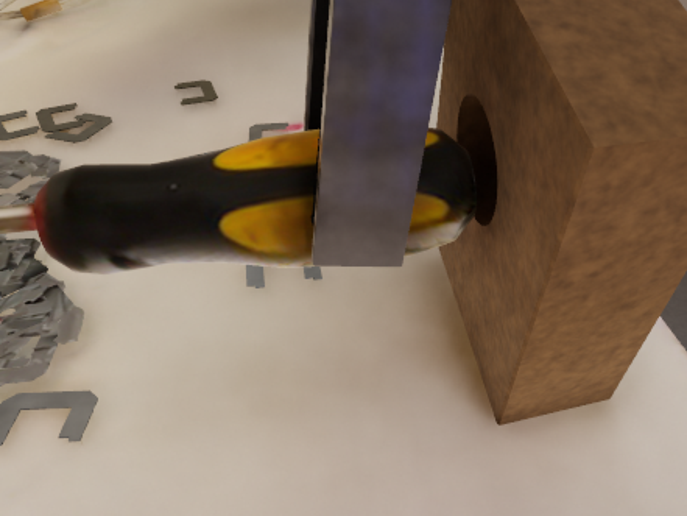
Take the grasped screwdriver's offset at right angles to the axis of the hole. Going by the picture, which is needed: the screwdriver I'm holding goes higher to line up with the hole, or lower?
higher

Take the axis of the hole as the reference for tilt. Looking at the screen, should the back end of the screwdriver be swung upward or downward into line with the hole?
downward

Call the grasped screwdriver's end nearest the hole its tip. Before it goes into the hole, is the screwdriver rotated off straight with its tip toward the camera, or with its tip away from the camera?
It's rotated with its tip toward the camera.
